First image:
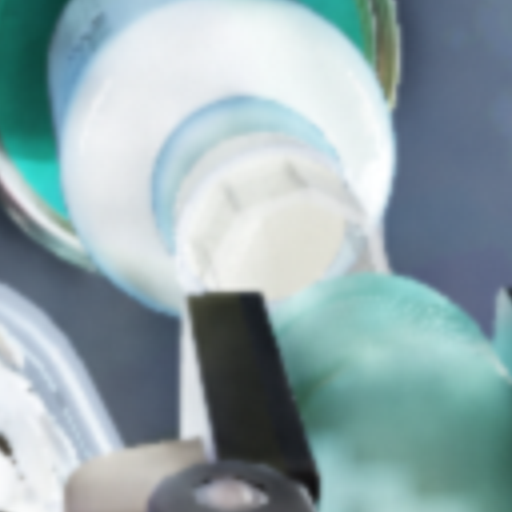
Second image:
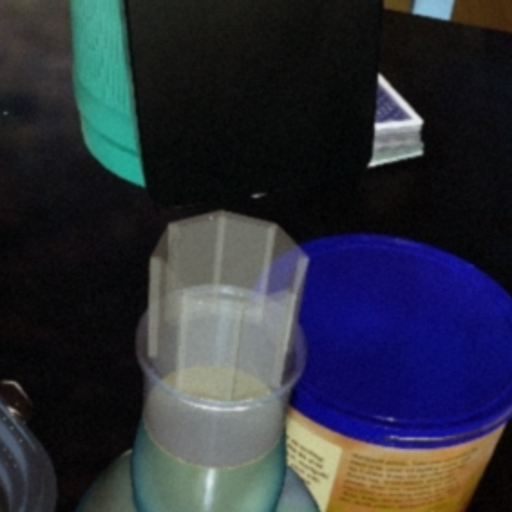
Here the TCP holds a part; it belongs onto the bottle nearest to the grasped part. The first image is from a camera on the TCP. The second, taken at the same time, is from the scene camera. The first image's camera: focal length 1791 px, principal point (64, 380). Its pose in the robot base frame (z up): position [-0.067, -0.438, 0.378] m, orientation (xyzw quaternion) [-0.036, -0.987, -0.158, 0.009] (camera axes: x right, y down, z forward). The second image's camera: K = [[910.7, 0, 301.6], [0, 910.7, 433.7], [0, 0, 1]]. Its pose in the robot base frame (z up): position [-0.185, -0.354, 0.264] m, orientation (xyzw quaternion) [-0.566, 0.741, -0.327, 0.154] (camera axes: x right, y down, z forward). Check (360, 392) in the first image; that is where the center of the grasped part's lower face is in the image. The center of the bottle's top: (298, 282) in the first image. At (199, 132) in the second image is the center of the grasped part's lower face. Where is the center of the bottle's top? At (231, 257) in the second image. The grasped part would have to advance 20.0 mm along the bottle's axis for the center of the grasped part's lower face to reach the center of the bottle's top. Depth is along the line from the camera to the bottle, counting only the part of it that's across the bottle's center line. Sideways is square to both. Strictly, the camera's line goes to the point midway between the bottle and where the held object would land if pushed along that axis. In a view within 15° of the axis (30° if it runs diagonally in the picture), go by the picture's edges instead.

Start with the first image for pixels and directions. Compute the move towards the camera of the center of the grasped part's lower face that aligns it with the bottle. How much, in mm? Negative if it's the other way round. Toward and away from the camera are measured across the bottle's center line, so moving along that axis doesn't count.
7

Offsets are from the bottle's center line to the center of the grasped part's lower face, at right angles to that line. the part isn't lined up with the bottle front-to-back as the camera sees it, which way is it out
back, away from the camera
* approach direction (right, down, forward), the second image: [-0.14, 0.66, 0.74]
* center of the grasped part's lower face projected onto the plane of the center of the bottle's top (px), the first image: (326, 334)

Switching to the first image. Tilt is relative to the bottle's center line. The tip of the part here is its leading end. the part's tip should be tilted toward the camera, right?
no

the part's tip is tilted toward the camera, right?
yes
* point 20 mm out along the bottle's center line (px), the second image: (245, 116)

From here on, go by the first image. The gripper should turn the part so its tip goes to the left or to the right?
So the tip goes to the left.

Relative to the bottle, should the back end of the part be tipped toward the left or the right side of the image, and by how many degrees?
Toward the right side, 2 degrees
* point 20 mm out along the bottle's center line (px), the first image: (330, 335)
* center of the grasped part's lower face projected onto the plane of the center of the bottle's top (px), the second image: (189, 275)
